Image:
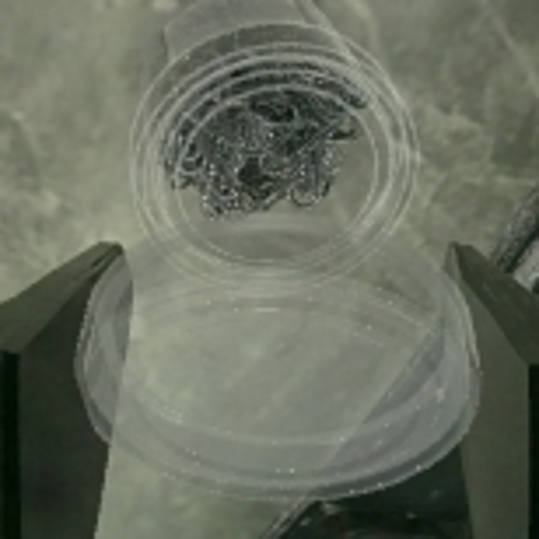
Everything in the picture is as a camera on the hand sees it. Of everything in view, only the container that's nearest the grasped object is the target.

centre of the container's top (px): (279, 181)
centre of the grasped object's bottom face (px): (278, 347)
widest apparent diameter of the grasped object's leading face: 384 px
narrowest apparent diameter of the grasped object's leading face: 236 px
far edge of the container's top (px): (306, 272)
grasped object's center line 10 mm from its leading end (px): (276, 400)
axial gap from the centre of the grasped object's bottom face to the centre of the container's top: 47.4 mm
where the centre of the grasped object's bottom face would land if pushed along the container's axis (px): (236, 189)
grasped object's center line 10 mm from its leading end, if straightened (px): (291, 392)

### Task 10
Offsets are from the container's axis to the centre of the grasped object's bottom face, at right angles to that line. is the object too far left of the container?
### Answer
yes

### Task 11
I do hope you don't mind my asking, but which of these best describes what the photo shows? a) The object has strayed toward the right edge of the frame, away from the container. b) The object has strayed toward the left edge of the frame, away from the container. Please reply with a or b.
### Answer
b

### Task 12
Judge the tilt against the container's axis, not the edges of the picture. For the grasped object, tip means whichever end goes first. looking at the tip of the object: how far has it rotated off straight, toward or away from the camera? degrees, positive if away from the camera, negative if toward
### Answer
-7°

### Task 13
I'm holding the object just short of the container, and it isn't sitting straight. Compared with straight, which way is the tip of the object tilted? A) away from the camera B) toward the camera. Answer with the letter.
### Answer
B

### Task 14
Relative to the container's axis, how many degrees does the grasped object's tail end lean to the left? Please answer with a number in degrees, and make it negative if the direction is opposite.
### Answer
+14

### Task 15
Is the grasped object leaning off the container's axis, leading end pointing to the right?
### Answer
yes
